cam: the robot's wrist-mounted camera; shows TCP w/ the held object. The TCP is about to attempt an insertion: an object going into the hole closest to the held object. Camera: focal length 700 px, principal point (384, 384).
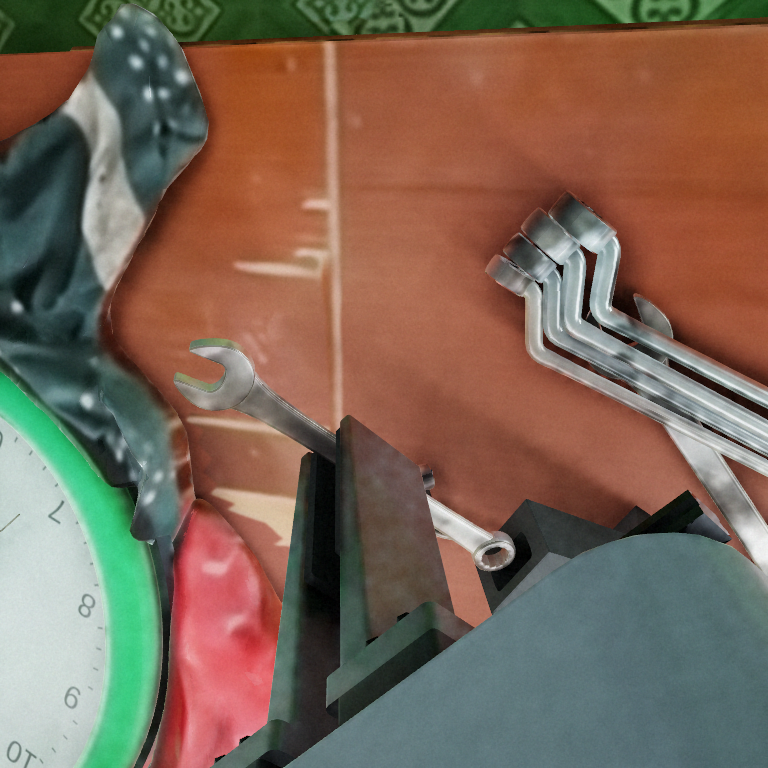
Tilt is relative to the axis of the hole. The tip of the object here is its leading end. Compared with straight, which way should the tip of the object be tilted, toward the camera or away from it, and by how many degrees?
Toward the camera, 7°
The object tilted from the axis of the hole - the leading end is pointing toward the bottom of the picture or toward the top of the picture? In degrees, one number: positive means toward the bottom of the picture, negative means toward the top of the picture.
11
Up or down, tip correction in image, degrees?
Up 11°
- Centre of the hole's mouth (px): (510, 561)
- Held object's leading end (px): (507, 560)
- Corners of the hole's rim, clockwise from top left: (522, 529), (533, 555), (497, 593), (488, 567)
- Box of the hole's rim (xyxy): [488, 529, 533, 593]
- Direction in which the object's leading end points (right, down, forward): [0.72, 0.52, 0.46]
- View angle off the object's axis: 47°
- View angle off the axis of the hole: 52°
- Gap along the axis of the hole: 1.5 mm
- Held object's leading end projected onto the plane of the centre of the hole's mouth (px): (510, 561)
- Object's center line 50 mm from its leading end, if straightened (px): (384, 522)
